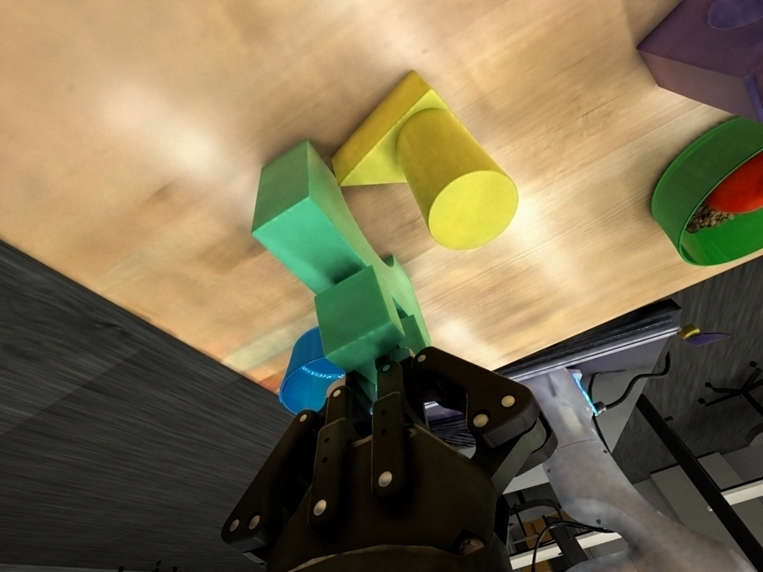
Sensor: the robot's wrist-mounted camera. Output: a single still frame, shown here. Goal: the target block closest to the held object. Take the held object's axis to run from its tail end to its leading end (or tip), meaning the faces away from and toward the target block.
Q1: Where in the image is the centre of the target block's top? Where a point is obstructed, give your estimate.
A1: (359, 300)
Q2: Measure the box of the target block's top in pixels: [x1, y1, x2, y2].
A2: [249, 196, 433, 364]
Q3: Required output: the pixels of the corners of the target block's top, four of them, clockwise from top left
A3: (249, 234), (309, 196), (433, 344), (390, 364)
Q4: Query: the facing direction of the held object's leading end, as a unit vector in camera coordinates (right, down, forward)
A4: [-0.25, -0.72, 0.65]
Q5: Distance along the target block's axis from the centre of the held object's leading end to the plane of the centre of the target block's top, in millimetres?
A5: 12.5 mm
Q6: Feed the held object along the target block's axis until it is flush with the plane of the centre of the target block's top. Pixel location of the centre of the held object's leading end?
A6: (370, 298)
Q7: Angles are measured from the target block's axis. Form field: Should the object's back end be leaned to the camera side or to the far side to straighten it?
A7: The back end should be leaned 5° to the camera side.
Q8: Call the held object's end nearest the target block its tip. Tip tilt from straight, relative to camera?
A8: 5° toward the camera.
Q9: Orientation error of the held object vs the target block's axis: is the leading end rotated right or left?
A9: Left
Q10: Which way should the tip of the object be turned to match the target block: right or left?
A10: Right
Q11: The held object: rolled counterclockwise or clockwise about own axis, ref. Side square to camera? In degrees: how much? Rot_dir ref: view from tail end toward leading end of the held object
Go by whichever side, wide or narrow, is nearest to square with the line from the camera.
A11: Counterclockwise, 18°
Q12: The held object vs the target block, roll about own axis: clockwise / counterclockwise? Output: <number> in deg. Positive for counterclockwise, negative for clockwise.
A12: -1
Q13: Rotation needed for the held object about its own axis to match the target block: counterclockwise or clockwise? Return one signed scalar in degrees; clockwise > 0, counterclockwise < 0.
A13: -1
